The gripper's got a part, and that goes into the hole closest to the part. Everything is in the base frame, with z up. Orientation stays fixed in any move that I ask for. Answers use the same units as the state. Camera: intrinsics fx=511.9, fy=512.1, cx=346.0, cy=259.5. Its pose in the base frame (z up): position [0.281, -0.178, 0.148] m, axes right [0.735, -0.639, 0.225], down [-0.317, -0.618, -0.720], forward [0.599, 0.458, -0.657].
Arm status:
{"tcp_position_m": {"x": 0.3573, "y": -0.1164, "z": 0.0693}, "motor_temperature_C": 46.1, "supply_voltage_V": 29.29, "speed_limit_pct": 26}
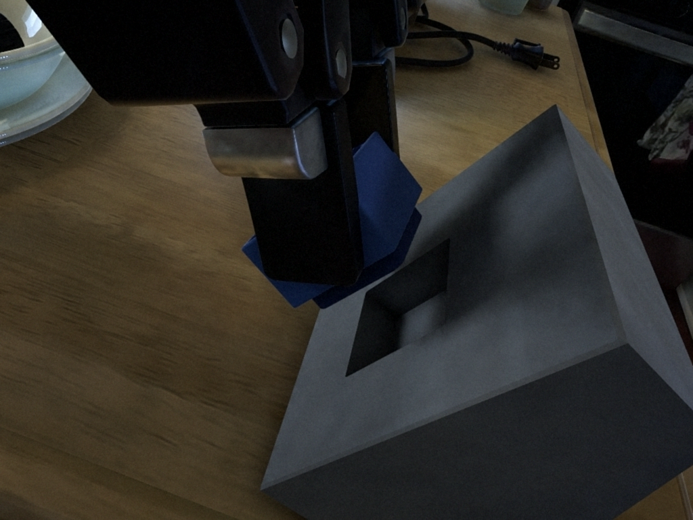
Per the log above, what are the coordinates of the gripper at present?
{"x": 0.3573, "y": -0.1164, "z": 0.0693}
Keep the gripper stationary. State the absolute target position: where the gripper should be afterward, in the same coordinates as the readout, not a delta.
{"x": 0.3573, "y": -0.1164, "z": 0.0693}
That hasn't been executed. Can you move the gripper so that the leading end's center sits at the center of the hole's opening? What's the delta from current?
{"x": 0.0059, "y": -0.0084, "z": -0.0114}
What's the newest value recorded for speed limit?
26%
